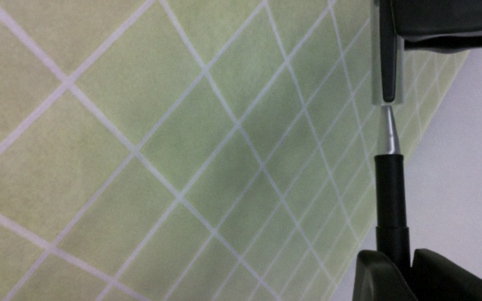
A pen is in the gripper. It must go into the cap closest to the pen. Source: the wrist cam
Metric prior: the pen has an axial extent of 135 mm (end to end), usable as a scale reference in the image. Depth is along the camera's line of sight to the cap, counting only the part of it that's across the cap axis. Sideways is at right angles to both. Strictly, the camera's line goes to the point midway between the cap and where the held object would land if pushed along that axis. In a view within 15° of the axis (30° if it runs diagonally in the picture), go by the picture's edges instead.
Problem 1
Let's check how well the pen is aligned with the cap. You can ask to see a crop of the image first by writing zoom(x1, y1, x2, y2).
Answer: zoom(330, 80, 460, 210)
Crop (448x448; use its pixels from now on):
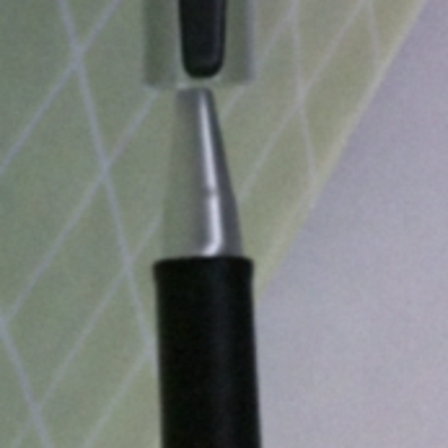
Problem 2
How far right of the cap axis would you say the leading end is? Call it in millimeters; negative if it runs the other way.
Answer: 0
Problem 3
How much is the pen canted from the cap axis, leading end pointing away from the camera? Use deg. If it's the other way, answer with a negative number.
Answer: 9
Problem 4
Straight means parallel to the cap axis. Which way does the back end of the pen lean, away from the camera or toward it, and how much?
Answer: Toward the camera, 9 degrees.
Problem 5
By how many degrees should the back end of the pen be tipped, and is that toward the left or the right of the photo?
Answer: 2°, toward the left.
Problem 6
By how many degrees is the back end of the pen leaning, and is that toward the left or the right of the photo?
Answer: 2°, toward the right.
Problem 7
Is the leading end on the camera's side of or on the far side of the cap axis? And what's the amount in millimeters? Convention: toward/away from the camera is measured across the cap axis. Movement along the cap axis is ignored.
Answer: Can't tell exactly from this view: somewhere between 5 mm to the camera's side and 9 mm to the far side. I'd look again from closer, or from another side.
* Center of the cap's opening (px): [197, 85]
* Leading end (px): [193, 91]
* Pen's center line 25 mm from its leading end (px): [206, 370]
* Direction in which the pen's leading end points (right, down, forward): [0.00, -0.99, 0.12]
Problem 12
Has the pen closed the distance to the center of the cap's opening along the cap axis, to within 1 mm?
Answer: Yes
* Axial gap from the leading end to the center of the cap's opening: 0 mm
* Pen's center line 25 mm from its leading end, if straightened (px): [196, 367]
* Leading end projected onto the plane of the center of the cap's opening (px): [193, 85]
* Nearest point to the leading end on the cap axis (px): [197, 90]
